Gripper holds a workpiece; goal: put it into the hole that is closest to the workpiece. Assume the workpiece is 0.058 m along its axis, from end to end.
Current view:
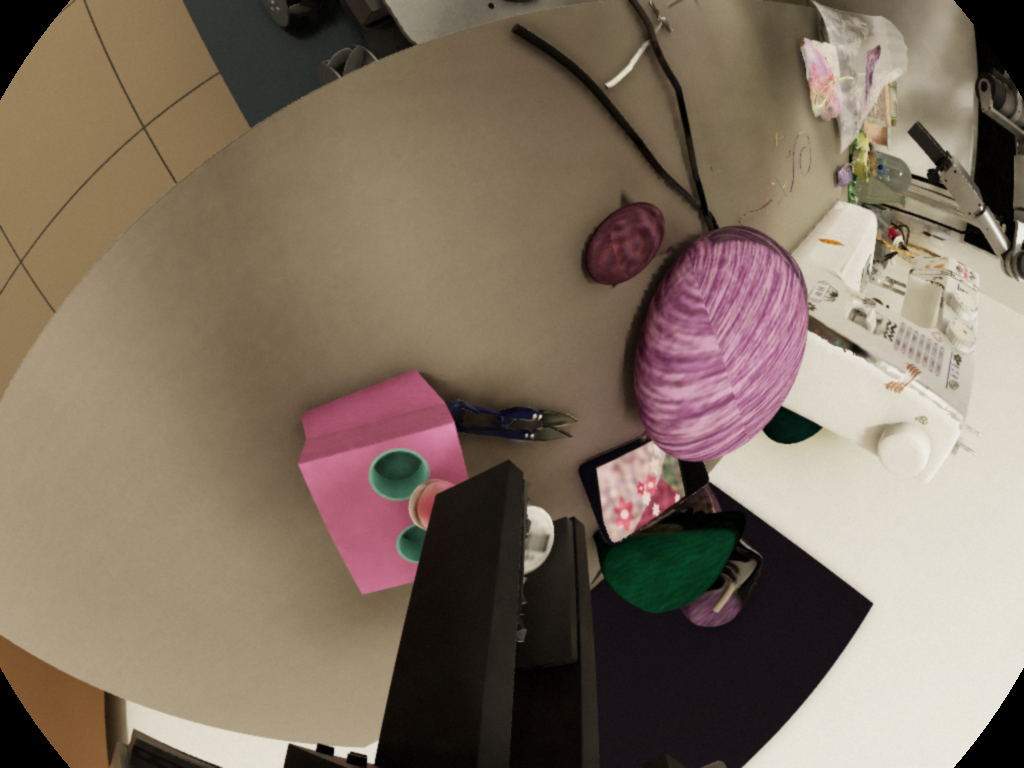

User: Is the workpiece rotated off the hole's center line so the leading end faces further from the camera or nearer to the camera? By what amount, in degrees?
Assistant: 16 deg further
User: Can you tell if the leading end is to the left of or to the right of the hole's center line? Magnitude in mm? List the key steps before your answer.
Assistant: Leading end at (432,504), hole at (399,475)
Gap along the axis ≈ 15.2 mm
Pushed straight in, it lands at (427,485)
Its miss has a component of 25.9 px to the right
Scale that way ≈ 2.35 px/mm
Offset = 25.9 / 2.35 = 11.0 mm
Answer: 11.0 mm right
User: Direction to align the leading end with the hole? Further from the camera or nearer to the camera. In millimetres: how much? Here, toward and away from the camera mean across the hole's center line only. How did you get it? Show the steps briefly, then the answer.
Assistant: Leading end at (432,504), hole at (399,475)
Gap along the axis ≈ 15.2 mm
Pushed straight in, it lands at (427,485)
Its miss has a component of 14.7 px further from the camera
Scale that way ≈ 2.05 px/mm
Offset = 14.7 / 2.05 = 7.2 mm
Answer: 7.2 mm nearer
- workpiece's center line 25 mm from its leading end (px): (466,518)
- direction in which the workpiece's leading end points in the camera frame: [-0.62, 0.06, 0.78]
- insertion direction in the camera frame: [-0.31, -0.28, 0.91]
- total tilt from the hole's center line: 28 deg
